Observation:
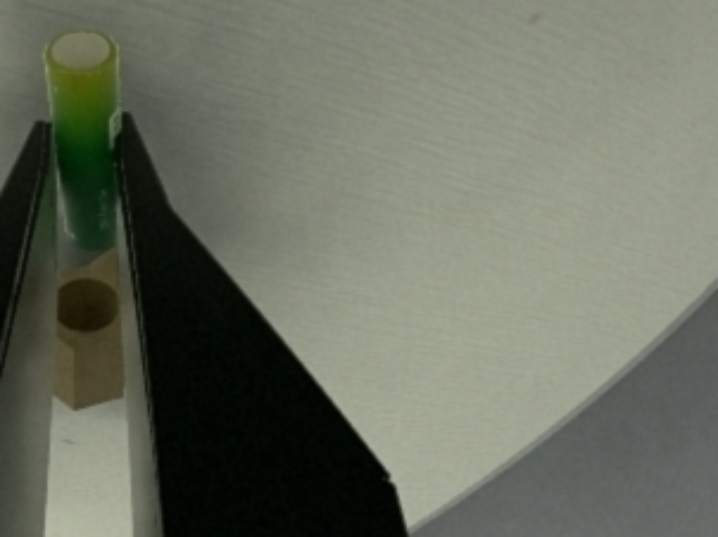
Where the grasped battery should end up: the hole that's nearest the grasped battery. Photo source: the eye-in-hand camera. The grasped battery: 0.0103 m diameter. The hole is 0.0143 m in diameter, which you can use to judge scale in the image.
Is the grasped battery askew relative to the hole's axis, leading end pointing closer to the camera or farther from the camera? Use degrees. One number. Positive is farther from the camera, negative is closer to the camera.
+9

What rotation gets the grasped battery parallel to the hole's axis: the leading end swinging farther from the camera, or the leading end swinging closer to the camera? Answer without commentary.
Closer

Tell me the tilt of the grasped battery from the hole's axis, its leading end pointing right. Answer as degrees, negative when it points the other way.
+3

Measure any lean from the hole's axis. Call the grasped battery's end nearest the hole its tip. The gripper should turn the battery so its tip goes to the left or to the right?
So the tip goes to the left.
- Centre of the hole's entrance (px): (85, 304)
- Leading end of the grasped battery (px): (94, 233)
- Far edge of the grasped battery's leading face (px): (93, 211)
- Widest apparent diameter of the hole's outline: 68 px
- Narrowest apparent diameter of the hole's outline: 54 px
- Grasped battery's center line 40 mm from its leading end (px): (82, 73)
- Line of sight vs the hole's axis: 38°
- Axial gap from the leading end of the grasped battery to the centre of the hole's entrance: 23 mm
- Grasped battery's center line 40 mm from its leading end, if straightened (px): (95, 45)
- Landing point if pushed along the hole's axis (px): (92, 310)
